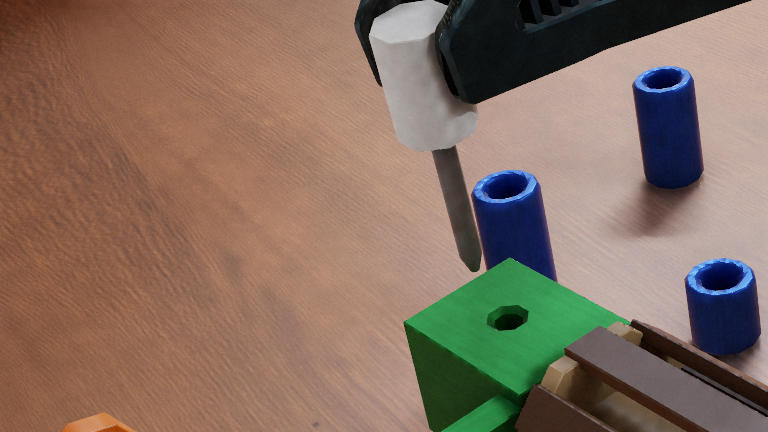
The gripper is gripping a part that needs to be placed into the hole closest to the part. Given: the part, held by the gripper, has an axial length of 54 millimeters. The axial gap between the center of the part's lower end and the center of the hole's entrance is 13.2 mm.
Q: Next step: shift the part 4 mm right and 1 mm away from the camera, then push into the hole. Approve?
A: No. Swing the part's back end 2.0° right and 2.7° away from the camera, pivoting on its leading end. Then make that move, and push it straight in.

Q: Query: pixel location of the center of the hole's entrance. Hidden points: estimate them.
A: [507, 317]

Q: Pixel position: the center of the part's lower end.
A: [475, 270]

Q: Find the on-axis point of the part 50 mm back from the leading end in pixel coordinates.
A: [415, 41]

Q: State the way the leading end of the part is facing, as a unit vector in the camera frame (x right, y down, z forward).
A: [0.24, 0.80, 0.55]

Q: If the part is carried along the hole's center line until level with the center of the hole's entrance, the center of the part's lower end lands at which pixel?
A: [487, 326]
